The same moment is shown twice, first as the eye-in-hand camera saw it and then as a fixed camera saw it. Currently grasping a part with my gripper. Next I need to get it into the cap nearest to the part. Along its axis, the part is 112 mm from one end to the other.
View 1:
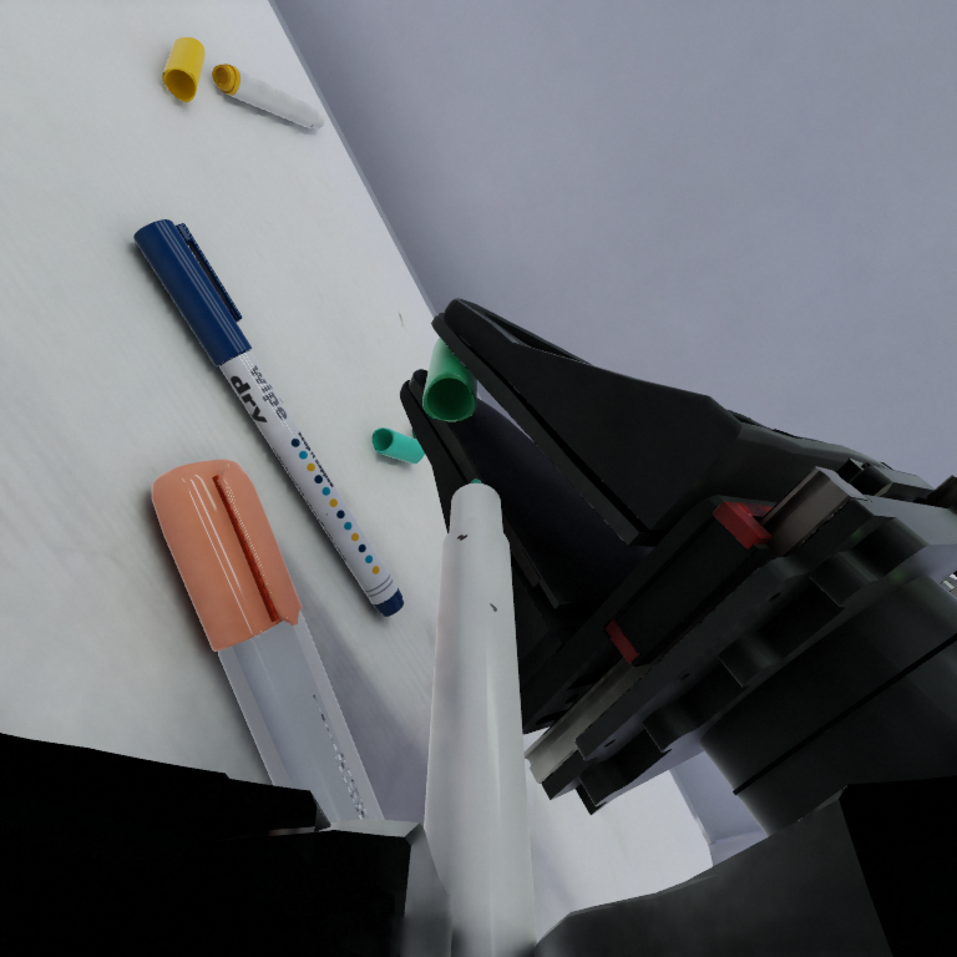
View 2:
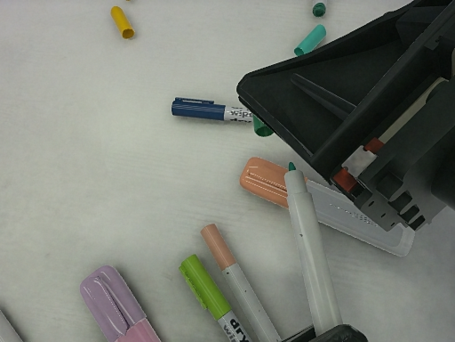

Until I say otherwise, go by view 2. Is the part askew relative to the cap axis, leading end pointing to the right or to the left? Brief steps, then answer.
Leading end at (290, 161)
50 mm back along its center line: (313, 263)
If it were straight, that would be at (305, 264)
The difference has a component of 8.1 px to the right
At about 2.3 px/mm, that's 8.1 / 2.3 = 3.5 mm
Its rear end leans asin(3.5 / 50) = 4° that way, so its leading end points to the left
Answer: left

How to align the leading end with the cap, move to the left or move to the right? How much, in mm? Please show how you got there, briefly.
Leading end at (290, 161), cap at (265, 131)
Gap along the axis ≈ 19.4 mm
Pushed straight in, it lands at (285, 128)
Its miss has a component of 20.3 px to the right
Scale that way ≈ 1.91 px/mm
Offset = 20.3 / 1.91 = 10.6 mm
Answer: left, 10.6 mm

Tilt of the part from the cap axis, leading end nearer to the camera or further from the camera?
nearer

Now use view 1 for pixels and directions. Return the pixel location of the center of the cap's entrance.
(449, 399)

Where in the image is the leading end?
(475, 480)

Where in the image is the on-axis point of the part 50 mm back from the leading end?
(476, 708)

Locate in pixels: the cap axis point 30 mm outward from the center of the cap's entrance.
(442, 470)

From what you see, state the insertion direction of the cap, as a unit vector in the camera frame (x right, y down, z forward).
[0.00, -0.53, 0.85]

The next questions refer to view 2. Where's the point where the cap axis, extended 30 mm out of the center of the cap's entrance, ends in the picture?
(271, 183)

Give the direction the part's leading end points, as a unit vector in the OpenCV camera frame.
[-0.14, -0.92, 0.37]

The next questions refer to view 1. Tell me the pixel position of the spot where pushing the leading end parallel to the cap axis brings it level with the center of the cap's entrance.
(476, 435)
